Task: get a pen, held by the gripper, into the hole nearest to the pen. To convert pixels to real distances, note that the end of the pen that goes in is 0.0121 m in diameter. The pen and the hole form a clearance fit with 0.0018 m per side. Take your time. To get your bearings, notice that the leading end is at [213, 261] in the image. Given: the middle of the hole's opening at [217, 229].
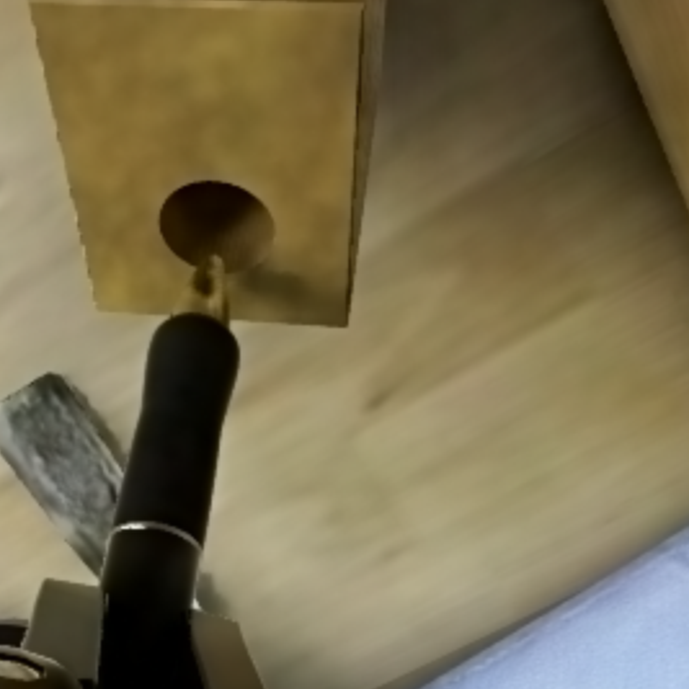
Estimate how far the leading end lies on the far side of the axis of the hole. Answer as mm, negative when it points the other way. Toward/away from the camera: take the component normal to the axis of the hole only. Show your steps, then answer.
Leading end at [213, 261], hole at [217, 229]
Gap along the axis ≈ 0.9 mm
Pushed straight in, it lands at [214, 256]
Its miss has a component of 27.0 px farther from the camera
Scale that way ≈ 5.56 px/mm
Offset = 27.0 / 5.56 = 4.9 mm
Answer: 4.9
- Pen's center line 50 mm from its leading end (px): [150, 574]
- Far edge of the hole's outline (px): [208, 271]
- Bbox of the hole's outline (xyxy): [159, 180, 275, 273]
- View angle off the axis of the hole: 44°
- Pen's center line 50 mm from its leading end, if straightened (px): [148, 574]
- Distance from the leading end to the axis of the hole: 4.9 mm
